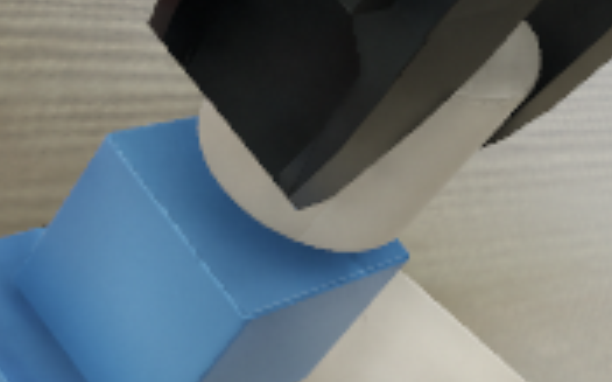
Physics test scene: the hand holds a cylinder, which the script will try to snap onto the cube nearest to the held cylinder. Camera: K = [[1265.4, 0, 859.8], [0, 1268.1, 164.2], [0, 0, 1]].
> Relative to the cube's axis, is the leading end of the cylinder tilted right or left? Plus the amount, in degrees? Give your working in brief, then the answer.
Leading end at (311, 161)
10 mm back along its center line: (350, 113)
If it were straight, that would be at (349, 112)
The difference has a component of 1.8 px right
At about 8.45 px/mm, that's 1.8 / 8.45 = 0.2 mm
Its top leans asin(0.2 / 10) = 1° that way, so its leading end points left
=> Left, 1 degree
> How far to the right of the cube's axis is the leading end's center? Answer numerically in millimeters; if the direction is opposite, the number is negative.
1.4
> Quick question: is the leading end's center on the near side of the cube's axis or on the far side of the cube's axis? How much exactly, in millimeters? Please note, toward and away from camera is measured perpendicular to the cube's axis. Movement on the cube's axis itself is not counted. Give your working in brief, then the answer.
Leading end at (311, 161), cube at (269, 197)
Gap along the axis ≈ 2.6 mm
Pushed straight on, it lands at (302, 174)
Its miss has a component of 37.5 px to the far side
Scale that way ≈ 5.47 px/mm
Offset = 37.5 / 5.47 = 6.9 mm
=> Far side, 6.9 mm
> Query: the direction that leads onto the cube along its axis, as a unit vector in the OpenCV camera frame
[-0.66, 0.62, 0.43]
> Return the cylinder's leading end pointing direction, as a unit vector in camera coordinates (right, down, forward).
[-0.68, 0.60, 0.43]
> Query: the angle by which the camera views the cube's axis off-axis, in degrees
47 degrees
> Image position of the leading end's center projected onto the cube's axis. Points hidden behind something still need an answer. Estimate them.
(279, 185)
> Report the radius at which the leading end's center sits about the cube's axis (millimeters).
7.0 mm
